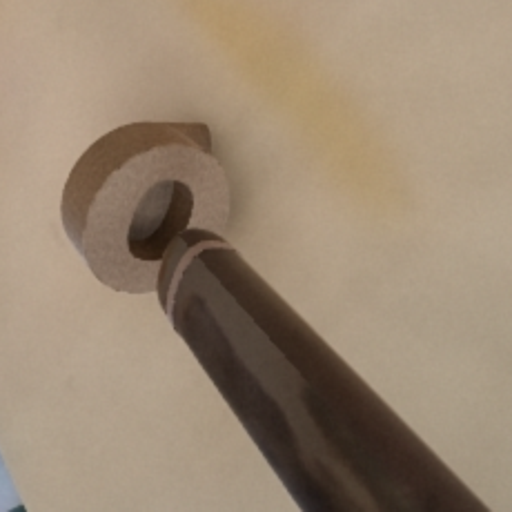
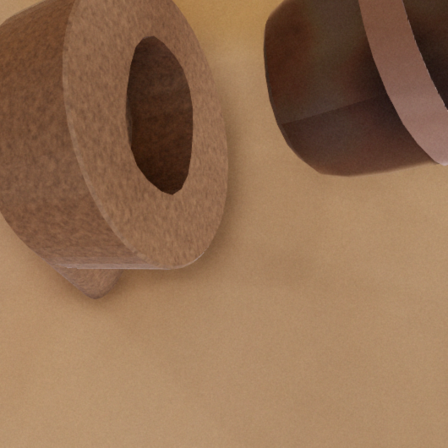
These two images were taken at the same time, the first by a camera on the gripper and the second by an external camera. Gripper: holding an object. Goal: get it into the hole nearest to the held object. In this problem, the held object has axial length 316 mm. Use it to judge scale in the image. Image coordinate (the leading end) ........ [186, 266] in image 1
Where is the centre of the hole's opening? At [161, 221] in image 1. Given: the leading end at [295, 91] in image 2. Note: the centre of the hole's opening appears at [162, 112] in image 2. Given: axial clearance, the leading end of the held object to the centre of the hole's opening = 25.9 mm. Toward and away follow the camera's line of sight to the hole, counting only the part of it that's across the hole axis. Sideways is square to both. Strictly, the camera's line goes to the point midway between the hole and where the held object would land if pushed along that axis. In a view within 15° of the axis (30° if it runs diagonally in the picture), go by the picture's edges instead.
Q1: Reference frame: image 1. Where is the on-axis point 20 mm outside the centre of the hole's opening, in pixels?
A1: [187, 248]
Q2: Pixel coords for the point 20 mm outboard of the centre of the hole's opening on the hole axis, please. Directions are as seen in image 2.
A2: [264, 89]
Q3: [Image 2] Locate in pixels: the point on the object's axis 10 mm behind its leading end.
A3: [363, 67]
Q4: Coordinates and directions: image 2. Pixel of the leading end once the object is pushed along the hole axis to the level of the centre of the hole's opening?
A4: [154, 122]
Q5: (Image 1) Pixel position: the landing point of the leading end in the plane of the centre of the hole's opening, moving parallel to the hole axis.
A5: [152, 229]
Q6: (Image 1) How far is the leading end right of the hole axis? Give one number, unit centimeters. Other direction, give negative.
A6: -0.45
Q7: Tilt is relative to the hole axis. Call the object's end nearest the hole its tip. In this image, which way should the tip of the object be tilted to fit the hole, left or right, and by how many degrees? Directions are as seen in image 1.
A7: Left, 2 degrees
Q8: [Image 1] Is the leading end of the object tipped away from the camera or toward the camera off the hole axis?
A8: away
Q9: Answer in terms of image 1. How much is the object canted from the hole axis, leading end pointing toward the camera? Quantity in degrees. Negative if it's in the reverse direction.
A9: -9
